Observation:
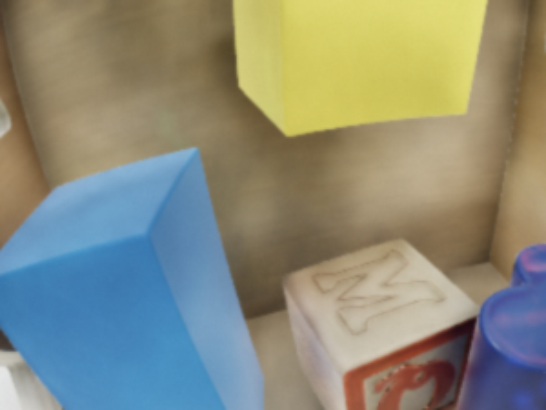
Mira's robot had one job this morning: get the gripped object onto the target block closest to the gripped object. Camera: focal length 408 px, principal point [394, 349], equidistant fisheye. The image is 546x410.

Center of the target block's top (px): [378, 290]
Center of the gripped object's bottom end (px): [343, 94]
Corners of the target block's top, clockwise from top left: [279, 274], [402, 234], [489, 312], [343, 375]
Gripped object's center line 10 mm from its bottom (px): [345, 39]
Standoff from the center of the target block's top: 34.7 mm
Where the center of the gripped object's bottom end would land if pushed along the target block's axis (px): [350, 257]
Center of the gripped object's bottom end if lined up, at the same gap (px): [377, 109]

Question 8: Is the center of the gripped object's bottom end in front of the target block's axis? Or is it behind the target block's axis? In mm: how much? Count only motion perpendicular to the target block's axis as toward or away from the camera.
Behind, 11.7 mm

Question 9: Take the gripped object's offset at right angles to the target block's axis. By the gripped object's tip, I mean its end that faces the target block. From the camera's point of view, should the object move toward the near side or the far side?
Toward the near side.

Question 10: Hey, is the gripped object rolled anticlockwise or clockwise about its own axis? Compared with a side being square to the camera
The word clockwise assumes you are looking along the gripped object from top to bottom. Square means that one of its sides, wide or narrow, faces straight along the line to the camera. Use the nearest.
Anticlockwise

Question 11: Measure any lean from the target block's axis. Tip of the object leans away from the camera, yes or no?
Yes

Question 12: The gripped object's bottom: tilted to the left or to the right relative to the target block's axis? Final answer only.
Left

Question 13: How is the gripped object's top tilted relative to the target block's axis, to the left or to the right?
Right
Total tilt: 6 deg
